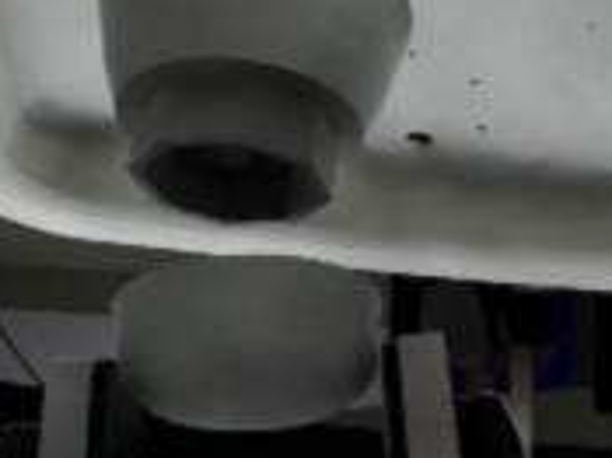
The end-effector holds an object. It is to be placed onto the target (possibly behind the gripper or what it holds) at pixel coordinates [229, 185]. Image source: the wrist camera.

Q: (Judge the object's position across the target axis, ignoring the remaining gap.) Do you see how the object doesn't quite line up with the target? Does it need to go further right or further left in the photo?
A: It needs to go further left.
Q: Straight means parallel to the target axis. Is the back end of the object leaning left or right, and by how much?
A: Right, 8°
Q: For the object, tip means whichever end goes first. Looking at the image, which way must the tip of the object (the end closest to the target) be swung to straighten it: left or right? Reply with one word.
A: right
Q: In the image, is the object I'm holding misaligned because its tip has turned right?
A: No
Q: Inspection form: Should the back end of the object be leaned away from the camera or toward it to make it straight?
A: The back end should be leaned 3° away from the camera.
